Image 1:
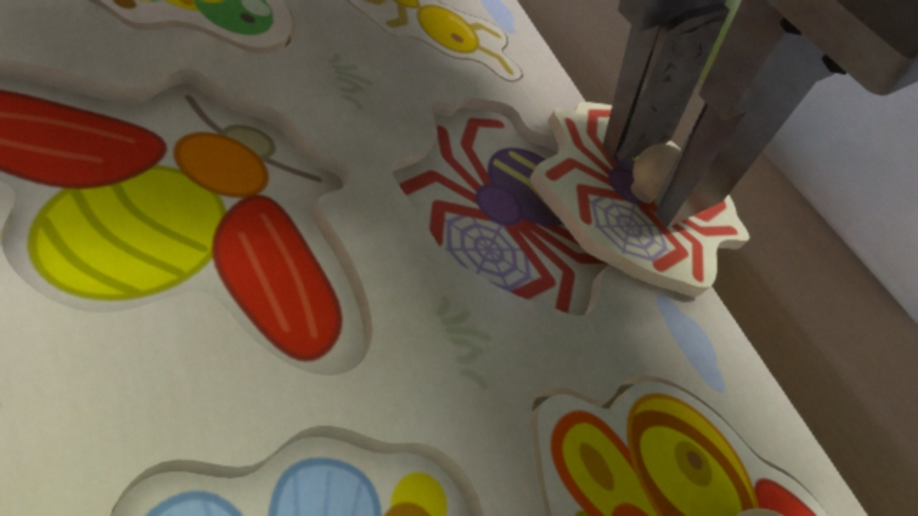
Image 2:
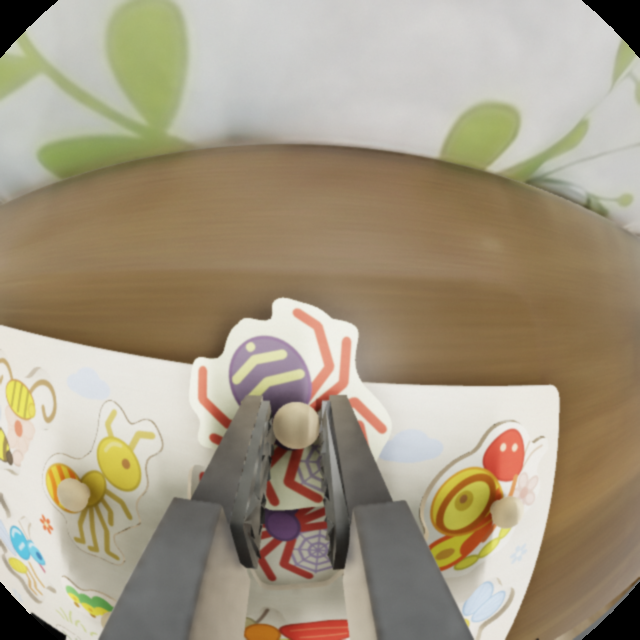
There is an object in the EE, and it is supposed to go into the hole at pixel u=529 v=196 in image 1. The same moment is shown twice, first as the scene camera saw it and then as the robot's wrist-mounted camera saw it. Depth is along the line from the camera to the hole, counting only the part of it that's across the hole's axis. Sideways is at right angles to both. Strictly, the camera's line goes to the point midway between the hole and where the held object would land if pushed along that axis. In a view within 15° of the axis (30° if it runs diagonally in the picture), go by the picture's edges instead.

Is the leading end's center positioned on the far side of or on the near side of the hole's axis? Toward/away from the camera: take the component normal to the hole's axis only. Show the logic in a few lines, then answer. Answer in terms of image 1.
Image 1: leading end at (639, 196), hole at (529, 196)
Image 2: leading end at (291, 407), hole at (284, 514)
Let g be the gap along the axis, d the offset away from image 1's camera, and s the offset to the right in image 1
s ≈ 18.8 mm
In image 1 it looks 17.0 mm out along the axis: 0.85 g + 0.52 d - 0.04 s = 17.0
In image 2 it looks -31.6 mm out along the axis: 0.4 g - 0.76 d - 0.52 s = -31.6
Solving: g = 2.5 mm, d = 30.0 mm
So: Far side
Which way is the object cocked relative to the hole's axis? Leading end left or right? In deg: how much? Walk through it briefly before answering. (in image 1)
Leading end at (639, 196)
10 mm back along its center line: (664, 167)
If it were straight, that would be at (666, 168)
The difference has a component of 2.1 px left
At about 4.23 px/mm, that's 2.1 / 4.23 = 0.5 mm
Its back end leans asin(0.5 / 10) = 3° that way, so its leading end points right
So: 3° right
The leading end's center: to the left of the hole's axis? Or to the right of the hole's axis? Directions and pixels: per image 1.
Right
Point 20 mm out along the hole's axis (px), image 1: (584, 129)
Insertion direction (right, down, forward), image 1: [-0.47, 0.61, 0.64]
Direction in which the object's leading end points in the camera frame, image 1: [-0.42, 0.62, 0.66]
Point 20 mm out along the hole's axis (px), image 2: (281, 542)
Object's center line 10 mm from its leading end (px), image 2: (289, 411)
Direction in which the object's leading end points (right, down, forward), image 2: [-0.05, 0.21, 0.98]
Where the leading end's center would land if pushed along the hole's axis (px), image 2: (291, 407)
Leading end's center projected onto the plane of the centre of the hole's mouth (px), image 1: (633, 202)
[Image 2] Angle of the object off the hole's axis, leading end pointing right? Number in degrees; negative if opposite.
1
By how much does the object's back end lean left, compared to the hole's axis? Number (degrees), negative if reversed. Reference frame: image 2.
1
